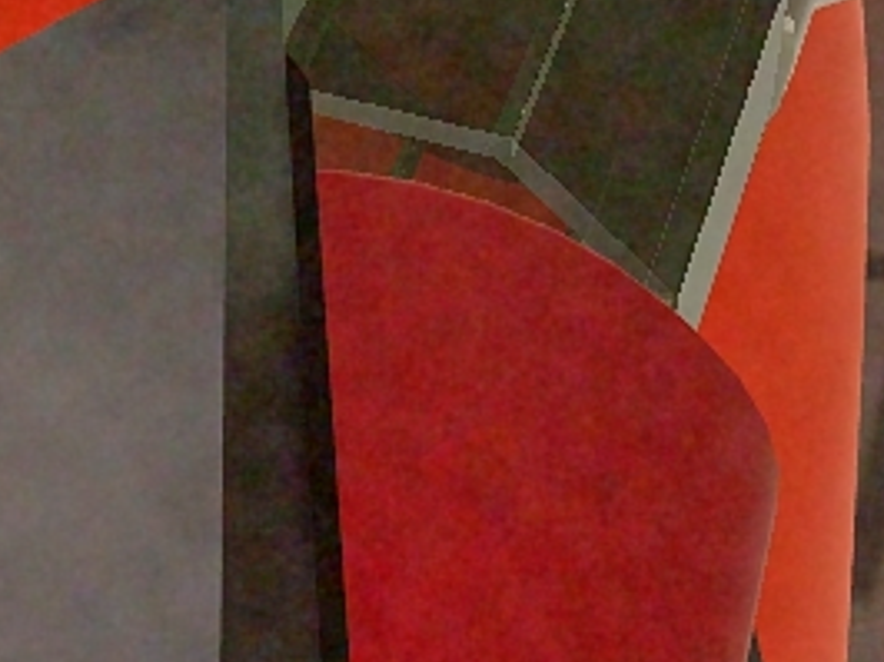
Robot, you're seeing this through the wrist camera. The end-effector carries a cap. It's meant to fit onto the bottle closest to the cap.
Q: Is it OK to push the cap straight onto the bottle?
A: Not yet. Tilt the cap's rear end 5° left, pivoting on its leading end. Shift the cap 2.0 mm left. Then guide it straight on.
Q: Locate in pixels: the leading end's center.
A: (404, 386)
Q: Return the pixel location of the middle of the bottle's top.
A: (389, 297)
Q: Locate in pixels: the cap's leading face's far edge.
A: (331, 554)
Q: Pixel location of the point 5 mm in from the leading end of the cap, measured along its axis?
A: (374, 485)
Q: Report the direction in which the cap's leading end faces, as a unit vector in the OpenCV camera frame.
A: [0.29, -0.77, 0.57]
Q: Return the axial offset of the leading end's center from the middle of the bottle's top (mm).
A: 4.1
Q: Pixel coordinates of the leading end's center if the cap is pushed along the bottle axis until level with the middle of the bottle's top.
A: (434, 311)
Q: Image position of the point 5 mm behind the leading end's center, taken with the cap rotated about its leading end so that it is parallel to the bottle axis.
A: (365, 481)
